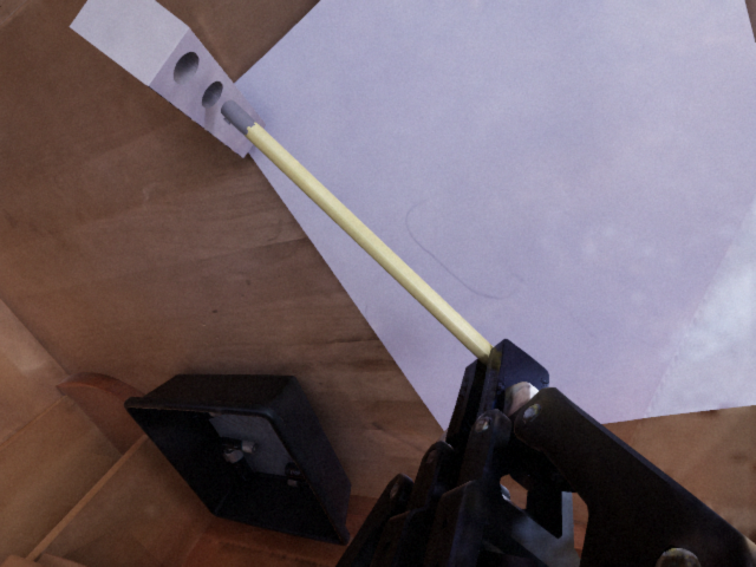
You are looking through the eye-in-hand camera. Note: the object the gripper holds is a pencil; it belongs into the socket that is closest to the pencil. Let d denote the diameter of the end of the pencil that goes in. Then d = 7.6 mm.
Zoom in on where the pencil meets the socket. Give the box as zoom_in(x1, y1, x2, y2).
zoom_in(170, 50, 290, 170)
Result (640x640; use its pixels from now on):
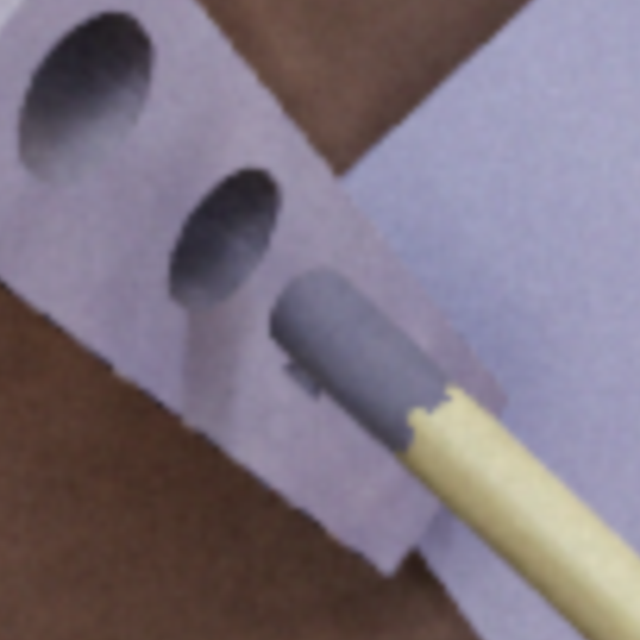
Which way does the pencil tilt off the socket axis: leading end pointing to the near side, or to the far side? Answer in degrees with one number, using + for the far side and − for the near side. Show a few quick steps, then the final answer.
If it were straight, the pencil would be seen about 65° from end-on
It's seen about 56° from end-on
Its back end leans 65 - 56 = 9° to the near side, so its leading end points to the far side
Final answer: 9
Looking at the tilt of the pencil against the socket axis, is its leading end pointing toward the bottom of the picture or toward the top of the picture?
up
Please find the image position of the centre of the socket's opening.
(225, 240)
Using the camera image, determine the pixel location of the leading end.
(303, 303)
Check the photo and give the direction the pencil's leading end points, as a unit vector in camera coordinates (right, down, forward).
[-0.72, -0.69, 0.08]
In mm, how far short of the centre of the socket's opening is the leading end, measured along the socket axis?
7.5 mm
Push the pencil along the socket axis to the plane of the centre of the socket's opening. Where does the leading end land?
(221, 240)
